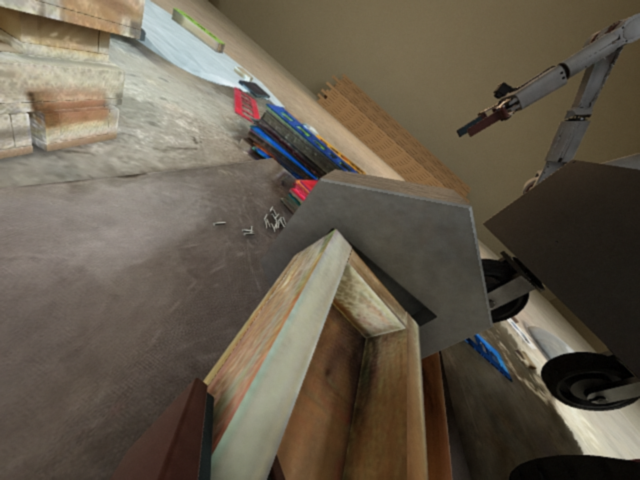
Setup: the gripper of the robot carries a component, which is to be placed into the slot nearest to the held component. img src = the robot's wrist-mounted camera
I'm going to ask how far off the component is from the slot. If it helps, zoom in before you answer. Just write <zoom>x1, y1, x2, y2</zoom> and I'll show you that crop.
<zoom>200, 90, 590, 480</zoom>
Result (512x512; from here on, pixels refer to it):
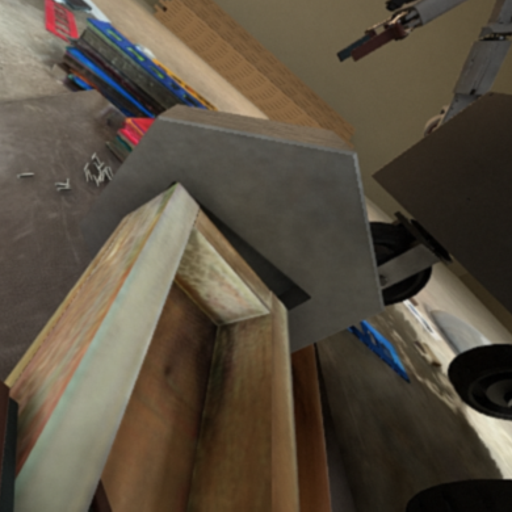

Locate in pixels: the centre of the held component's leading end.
(205, 263)

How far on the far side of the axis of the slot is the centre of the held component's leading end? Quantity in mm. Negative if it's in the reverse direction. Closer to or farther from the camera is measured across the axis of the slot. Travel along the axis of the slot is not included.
-4.3

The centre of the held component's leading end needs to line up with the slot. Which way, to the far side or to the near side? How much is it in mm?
4.3 mm to the far side

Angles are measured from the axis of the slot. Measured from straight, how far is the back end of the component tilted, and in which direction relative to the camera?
7°, away from the camera

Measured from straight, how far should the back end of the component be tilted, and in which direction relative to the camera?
7°, toward the camera

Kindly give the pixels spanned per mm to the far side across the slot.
1.6

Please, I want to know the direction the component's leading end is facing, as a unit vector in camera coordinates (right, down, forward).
[0.32, -0.51, 0.80]

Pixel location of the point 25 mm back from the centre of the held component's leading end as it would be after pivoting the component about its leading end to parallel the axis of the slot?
(196, 301)

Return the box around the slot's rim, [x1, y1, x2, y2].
[127, 180, 312, 332]

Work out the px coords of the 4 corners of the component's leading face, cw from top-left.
(123, 217), (179, 180), (288, 310), (224, 325)

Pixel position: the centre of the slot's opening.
(214, 263)

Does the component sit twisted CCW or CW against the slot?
It sits twisted 12° CW.

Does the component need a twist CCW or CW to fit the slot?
It needs a 12° twist CCW.

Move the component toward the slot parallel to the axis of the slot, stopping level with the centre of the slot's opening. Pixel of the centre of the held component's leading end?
(207, 254)

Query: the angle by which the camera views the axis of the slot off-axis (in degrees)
38

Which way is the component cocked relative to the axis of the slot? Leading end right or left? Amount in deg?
1° right
